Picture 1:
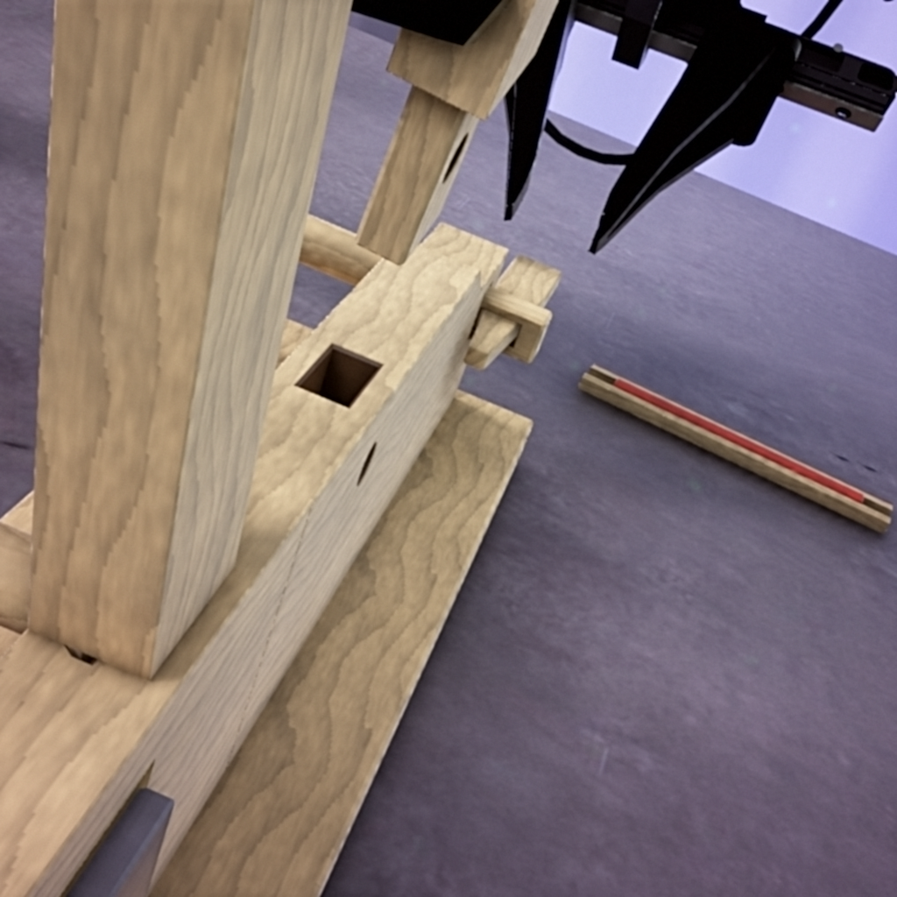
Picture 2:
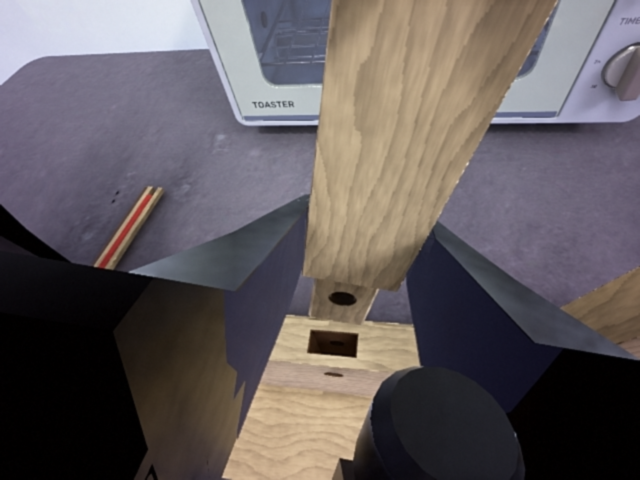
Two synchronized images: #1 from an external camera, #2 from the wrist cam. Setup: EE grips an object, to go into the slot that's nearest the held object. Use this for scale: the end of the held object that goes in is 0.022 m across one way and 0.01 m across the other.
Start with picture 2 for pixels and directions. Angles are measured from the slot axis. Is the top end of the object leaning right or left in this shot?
Right.
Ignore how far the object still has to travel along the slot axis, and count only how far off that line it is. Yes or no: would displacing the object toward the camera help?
Yes
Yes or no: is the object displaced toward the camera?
No
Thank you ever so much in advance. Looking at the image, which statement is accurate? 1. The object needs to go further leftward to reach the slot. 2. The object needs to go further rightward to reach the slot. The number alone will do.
1
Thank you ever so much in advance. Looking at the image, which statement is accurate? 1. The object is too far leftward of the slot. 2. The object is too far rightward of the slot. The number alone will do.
2
